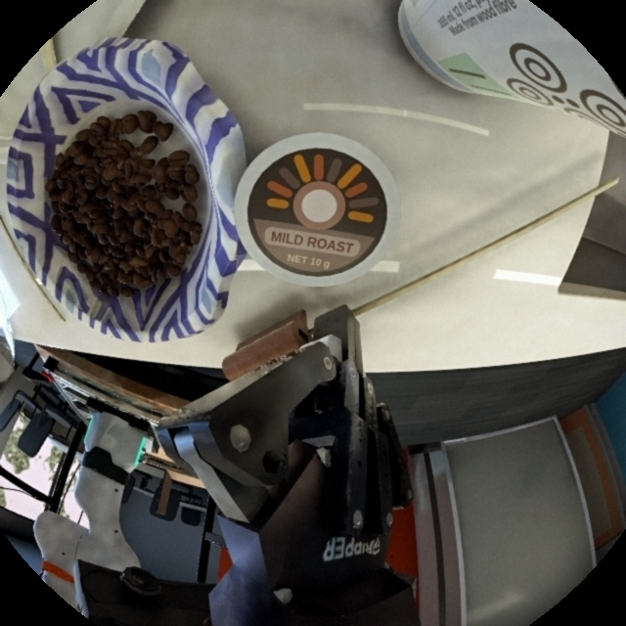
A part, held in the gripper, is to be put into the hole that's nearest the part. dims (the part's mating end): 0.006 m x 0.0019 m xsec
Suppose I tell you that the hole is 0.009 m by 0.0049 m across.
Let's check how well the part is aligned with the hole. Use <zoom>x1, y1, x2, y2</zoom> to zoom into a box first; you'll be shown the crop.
<zoom>270, 260, 370, 360</zoom>
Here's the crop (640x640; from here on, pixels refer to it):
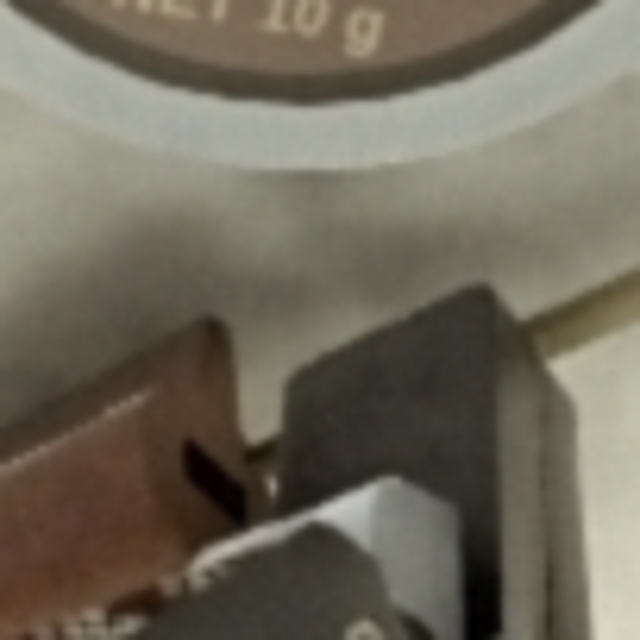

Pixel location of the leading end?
(260, 466)

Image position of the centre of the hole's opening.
(216, 483)

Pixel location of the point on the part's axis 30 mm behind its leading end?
(549, 331)

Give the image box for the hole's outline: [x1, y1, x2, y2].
[182, 433, 248, 533]

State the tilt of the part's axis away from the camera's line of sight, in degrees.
63°

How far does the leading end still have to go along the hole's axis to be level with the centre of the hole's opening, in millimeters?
0 mm

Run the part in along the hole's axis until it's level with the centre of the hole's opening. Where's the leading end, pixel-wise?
(258, 467)

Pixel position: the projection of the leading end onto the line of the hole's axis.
(218, 482)

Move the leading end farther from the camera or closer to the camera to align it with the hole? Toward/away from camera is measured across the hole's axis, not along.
closer

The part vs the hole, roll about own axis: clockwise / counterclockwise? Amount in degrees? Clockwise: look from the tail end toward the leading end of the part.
Hard to tell from this view: somewhere between 18° clockwise and 26° counterclockwise. I'd look again from closer, or from another side.

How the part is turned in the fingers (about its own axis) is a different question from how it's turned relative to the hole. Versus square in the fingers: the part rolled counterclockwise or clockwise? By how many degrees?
Can't tell exactly from this view: somewhere between 2° counterclockwise and 47° counterclockwise. I'd look again from closer, or from another side.

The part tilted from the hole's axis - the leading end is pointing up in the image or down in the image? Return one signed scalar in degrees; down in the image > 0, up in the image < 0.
-1

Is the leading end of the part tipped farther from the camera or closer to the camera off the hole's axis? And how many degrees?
farther, 1°

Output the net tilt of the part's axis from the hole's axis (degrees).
1°
